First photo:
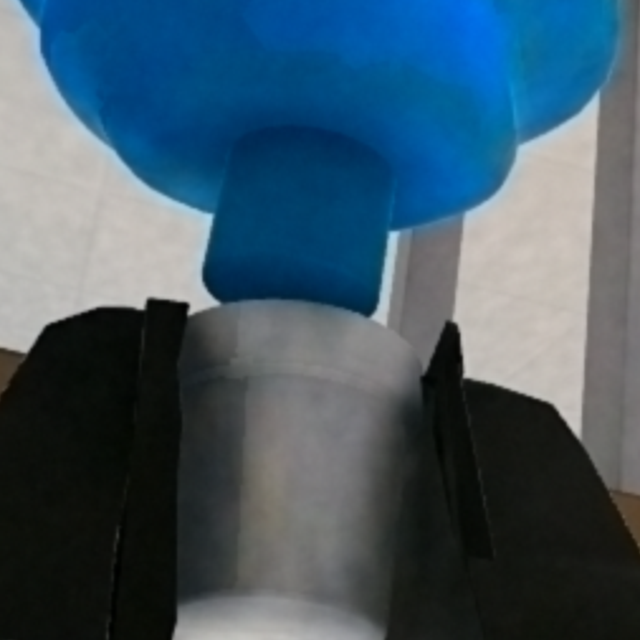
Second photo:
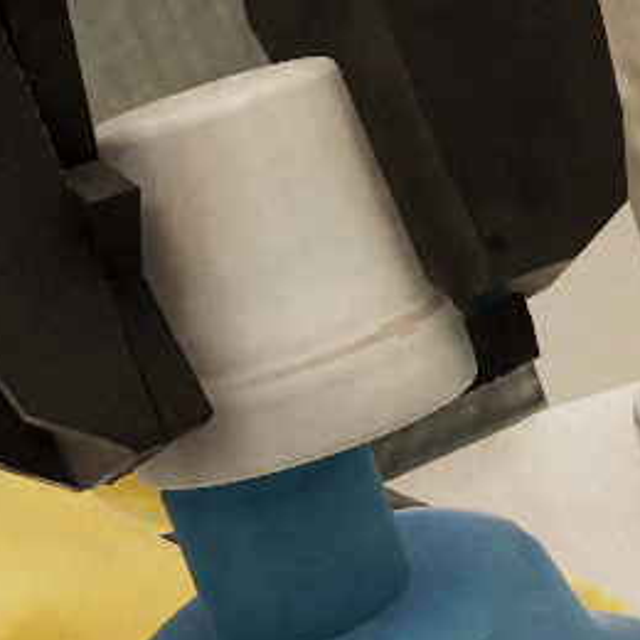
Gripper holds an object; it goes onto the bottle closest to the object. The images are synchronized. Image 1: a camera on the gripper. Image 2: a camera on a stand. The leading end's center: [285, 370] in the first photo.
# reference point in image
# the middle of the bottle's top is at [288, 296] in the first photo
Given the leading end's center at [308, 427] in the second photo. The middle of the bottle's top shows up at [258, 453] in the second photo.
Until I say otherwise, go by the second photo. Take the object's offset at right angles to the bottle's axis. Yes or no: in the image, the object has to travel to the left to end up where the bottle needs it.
Yes
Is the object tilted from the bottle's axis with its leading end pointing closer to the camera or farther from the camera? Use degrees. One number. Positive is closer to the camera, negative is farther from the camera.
10
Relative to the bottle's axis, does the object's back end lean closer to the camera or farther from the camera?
farther
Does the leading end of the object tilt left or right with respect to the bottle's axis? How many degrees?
left, 1 deg
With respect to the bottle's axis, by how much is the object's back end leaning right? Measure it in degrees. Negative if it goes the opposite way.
1
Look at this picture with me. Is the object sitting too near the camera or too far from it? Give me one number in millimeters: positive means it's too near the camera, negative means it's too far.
+7.6 mm
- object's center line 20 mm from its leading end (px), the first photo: [272, 586]
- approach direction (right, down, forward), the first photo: [0.15, -0.89, 0.43]
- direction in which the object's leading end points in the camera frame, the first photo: [0.05, -0.83, 0.56]
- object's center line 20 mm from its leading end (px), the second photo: [219, 153]
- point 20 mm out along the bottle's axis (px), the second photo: [168, 201]
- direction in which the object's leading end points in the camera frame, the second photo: [0.31, 0.93, 0.21]
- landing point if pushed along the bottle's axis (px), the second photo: [324, 471]
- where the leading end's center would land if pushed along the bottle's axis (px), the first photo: [291, 334]
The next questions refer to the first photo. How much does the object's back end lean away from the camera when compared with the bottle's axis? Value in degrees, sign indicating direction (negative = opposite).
-9
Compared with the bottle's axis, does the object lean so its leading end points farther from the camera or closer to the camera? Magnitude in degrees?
farther, 9 deg
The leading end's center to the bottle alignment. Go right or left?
left
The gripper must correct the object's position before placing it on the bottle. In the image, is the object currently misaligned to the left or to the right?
To the right
